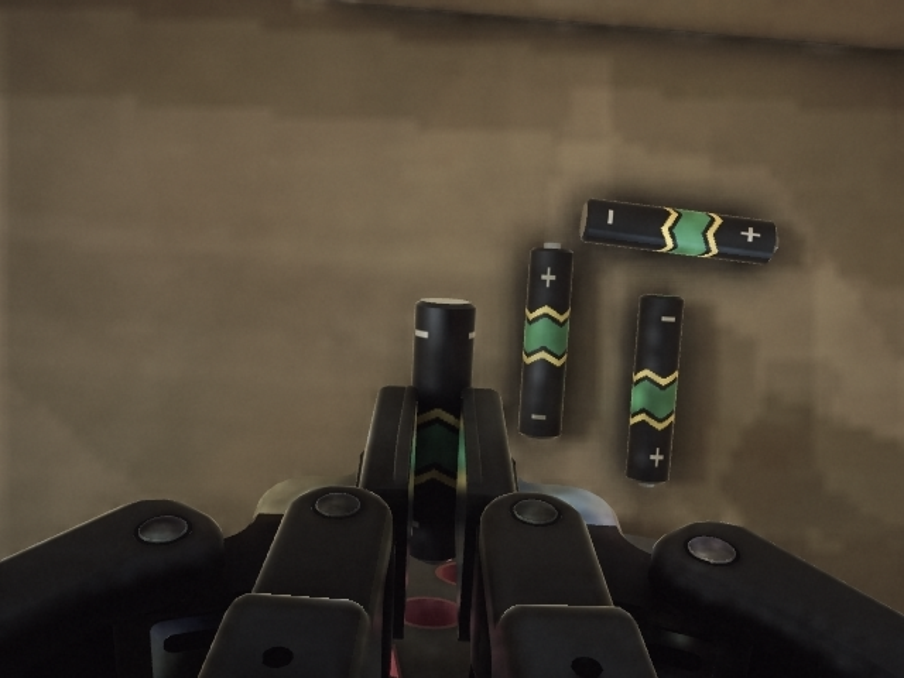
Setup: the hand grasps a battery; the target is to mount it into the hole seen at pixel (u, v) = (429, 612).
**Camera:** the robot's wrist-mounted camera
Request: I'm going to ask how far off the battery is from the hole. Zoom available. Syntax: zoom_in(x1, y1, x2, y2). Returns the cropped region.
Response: zoom_in(190, 310, 530, 650)
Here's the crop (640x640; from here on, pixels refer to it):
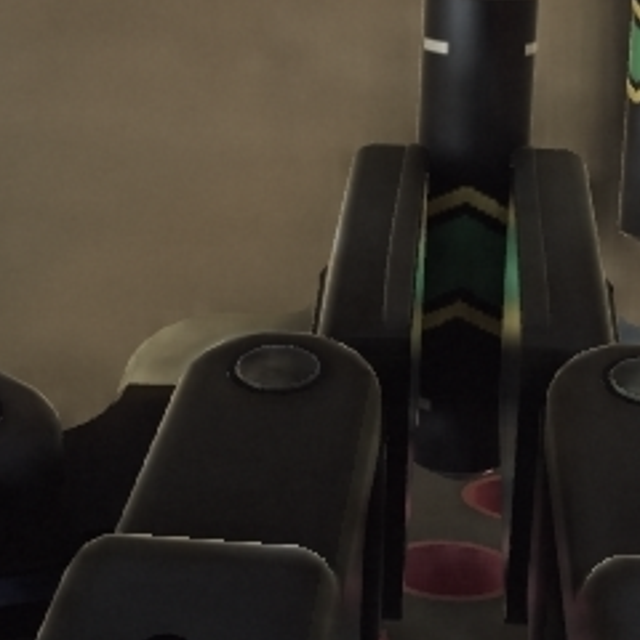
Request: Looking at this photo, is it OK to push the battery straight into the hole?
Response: No. Swing the battery's tail end 4 degrees away from the viewer, pivoting on its leading end. Shift the battery 7.2 mm toward the viewer. Then slide it straight in.
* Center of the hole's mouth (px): (450, 569)
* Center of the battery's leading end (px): (456, 471)
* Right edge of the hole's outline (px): (513, 574)
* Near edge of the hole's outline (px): (448, 595)
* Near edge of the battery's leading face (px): (455, 491)
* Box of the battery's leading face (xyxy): [408, 452, 504, 491]
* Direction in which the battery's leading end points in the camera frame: [-0.05, 0.99, 0.15]
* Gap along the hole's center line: 5.9 mm
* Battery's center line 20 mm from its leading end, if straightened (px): (473, 250)
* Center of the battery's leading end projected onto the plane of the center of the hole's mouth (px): (451, 536)
